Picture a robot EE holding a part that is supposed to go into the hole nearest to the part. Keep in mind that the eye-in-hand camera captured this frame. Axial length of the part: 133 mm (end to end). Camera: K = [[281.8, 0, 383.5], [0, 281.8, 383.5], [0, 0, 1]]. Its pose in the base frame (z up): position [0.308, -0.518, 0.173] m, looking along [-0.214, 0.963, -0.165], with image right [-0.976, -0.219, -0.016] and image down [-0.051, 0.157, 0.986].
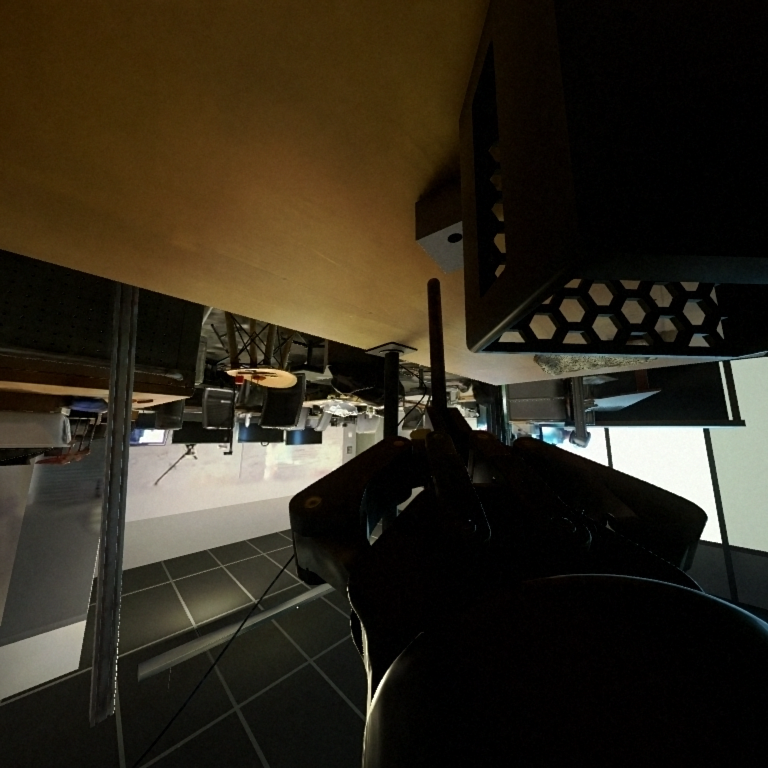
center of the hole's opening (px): (454, 238)
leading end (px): (433, 281)
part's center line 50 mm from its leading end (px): (436, 343)
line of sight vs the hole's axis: 54°
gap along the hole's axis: 32.8 mm
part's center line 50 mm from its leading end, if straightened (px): (434, 347)
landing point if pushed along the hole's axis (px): (432, 240)
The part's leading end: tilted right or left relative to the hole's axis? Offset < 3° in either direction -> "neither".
neither
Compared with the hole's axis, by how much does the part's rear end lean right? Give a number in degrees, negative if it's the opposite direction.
2
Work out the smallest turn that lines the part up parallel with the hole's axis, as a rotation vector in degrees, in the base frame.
[-8, -2, 0]
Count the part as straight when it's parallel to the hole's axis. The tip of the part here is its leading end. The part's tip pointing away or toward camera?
away
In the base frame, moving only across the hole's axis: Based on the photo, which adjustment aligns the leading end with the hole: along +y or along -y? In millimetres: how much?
-y, 6.0 mm
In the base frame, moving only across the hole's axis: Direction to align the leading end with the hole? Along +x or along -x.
-x
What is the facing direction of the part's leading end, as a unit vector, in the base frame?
[-0.03, 0.14, -0.99]
